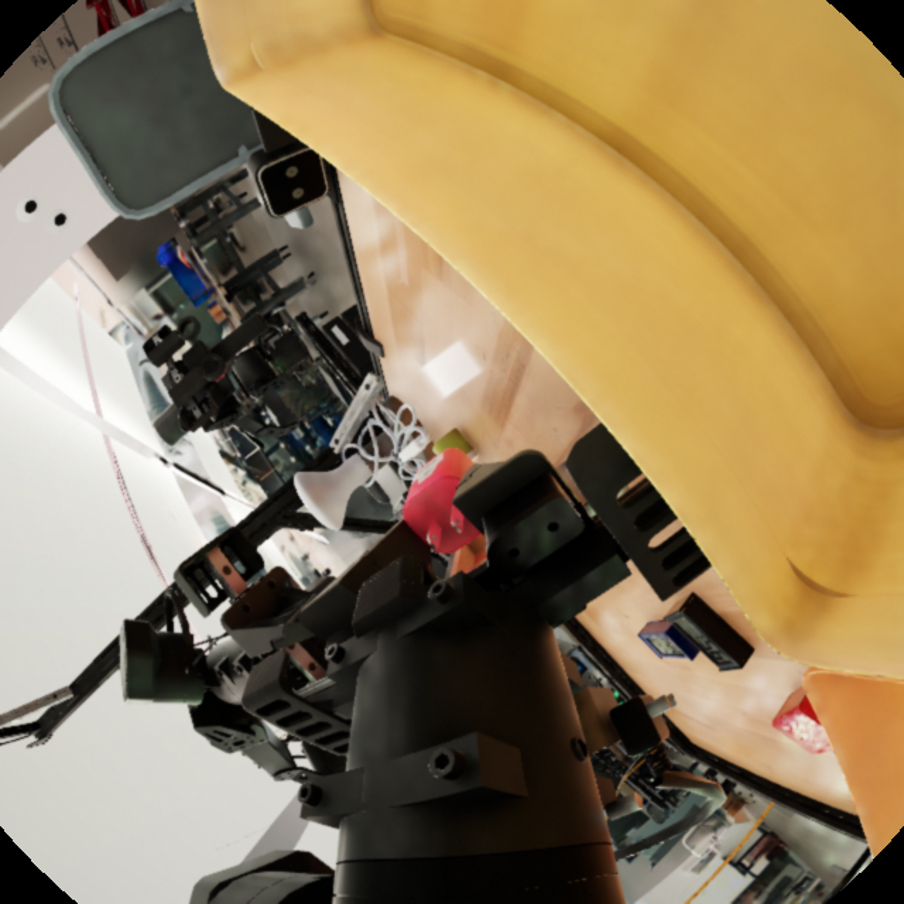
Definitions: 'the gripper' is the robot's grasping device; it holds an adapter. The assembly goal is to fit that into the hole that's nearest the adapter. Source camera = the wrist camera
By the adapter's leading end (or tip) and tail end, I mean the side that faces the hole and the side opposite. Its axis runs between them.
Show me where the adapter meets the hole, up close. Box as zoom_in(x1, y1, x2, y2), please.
zoom_in(370, 460, 560, 650)
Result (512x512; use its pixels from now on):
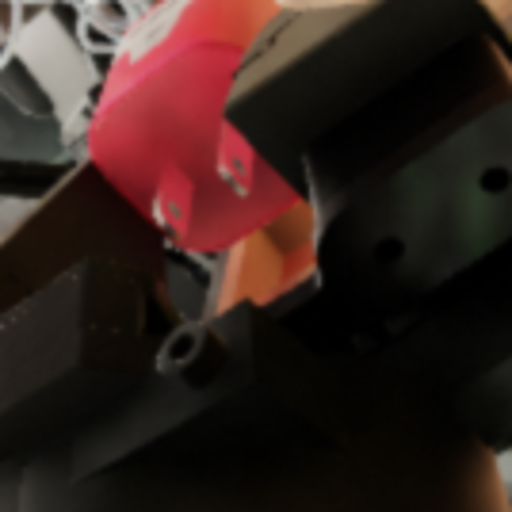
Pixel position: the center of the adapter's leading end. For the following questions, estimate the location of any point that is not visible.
(273, 167)
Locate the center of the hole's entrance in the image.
(315, 214)
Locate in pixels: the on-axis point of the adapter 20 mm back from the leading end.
(202, 90)
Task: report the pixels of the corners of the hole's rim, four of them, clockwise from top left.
(249, 216), (389, 125), (398, 210), (230, 313)
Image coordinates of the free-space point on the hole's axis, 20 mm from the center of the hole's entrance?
(249, 130)
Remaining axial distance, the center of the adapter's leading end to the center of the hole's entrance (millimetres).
11 mm
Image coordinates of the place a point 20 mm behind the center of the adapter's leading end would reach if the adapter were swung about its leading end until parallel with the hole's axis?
(207, 82)
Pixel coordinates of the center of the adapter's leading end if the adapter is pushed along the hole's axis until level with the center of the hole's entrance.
(307, 210)
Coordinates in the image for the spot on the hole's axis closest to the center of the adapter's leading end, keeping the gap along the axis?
(281, 170)
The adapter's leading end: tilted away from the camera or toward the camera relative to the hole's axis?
away
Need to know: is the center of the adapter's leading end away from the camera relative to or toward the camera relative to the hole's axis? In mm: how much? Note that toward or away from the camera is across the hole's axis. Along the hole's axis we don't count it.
4 mm away
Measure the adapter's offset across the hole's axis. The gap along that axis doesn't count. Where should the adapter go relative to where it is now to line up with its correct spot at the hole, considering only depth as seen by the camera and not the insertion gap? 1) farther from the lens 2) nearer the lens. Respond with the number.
2
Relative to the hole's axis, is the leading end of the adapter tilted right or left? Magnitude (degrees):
4° right
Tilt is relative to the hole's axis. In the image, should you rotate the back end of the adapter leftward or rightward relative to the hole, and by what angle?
Rightward, 4°
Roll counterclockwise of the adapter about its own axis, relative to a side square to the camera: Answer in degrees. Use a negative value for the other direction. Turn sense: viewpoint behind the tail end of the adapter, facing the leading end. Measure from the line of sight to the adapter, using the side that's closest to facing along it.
-20
